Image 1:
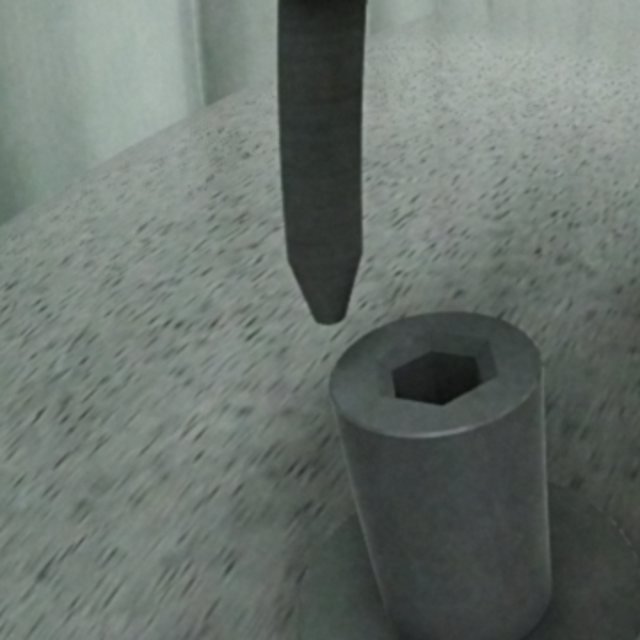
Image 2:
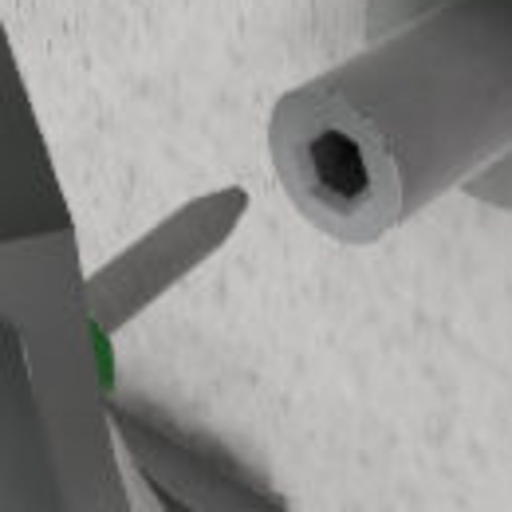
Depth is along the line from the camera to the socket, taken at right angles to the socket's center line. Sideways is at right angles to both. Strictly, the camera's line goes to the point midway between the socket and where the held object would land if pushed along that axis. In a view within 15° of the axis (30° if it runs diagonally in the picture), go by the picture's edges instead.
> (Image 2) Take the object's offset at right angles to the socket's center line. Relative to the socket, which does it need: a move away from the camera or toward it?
toward

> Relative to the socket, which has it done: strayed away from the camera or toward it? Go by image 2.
away

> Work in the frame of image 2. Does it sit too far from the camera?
Yes.

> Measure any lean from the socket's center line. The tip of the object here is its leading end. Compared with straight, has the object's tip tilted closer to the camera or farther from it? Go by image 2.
Farther from the camera.

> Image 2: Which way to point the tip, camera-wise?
Toward the camera.

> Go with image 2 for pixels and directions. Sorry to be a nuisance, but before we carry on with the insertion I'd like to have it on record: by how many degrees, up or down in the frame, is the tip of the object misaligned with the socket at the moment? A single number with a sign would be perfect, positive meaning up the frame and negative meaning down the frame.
+5.4°

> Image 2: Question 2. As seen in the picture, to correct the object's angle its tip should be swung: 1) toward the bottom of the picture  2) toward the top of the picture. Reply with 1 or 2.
1
